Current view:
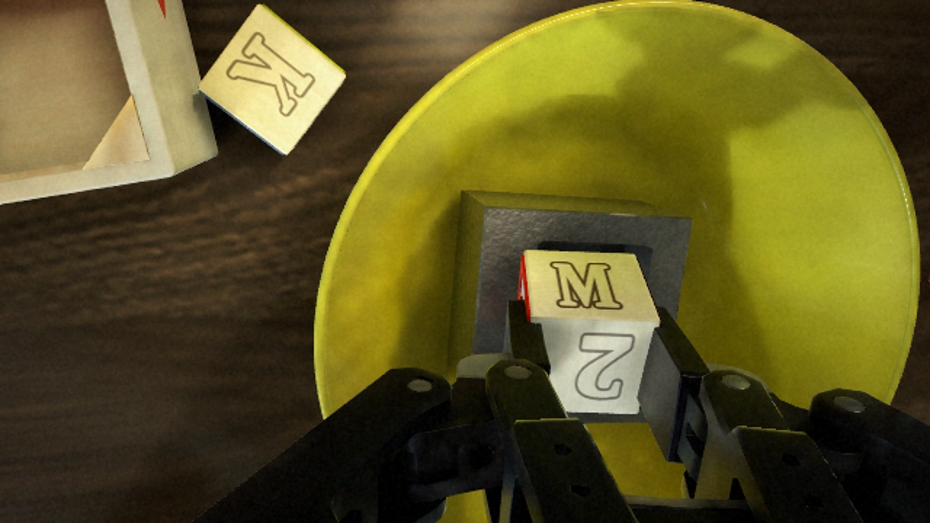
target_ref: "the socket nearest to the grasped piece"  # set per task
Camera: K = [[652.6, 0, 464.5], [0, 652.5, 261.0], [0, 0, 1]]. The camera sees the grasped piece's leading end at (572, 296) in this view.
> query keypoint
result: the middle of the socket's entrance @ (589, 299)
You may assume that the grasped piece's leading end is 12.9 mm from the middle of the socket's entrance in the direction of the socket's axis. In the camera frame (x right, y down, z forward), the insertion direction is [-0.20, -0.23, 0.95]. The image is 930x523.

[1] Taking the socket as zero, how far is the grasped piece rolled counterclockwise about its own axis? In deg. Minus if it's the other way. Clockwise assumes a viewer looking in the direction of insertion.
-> 5
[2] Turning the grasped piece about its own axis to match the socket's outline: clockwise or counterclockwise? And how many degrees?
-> 5° clockwise
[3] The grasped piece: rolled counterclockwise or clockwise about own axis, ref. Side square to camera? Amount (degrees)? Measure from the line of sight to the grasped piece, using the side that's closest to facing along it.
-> 17° clockwise
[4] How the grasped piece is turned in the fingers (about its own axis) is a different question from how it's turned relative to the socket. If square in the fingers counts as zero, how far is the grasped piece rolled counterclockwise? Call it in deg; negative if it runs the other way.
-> 1
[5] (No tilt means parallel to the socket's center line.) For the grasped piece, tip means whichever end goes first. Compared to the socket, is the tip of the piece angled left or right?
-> Right.
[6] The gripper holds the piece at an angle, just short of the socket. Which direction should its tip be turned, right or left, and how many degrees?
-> Left, 12 degrees
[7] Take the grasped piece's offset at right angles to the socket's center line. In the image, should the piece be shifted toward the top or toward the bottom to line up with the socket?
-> Toward the bottom
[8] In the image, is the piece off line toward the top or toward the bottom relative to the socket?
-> Toward the top
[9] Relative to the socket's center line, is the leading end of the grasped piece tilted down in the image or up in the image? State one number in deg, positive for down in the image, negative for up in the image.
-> -17
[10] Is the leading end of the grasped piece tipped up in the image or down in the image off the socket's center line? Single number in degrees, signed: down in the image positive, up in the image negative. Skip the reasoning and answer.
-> -17
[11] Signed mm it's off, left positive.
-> 10.3 mm
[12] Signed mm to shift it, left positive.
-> -10.3 mm
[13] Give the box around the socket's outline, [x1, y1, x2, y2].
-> [524, 240, 653, 355]
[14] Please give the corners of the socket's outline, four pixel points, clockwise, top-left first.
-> (537, 240), (653, 245), (636, 355), (524, 354)
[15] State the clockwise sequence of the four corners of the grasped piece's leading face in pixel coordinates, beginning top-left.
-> (520, 248), (637, 252), (620, 340), (513, 336)
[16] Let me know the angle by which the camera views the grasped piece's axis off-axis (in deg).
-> 35
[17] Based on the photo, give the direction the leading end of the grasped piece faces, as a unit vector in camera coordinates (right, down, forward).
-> [0.02, -0.51, 0.86]
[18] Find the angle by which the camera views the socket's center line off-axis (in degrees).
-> 28
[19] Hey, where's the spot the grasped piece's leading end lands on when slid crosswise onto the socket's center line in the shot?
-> (605, 312)
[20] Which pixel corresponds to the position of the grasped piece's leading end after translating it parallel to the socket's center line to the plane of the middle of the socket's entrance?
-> (557, 284)
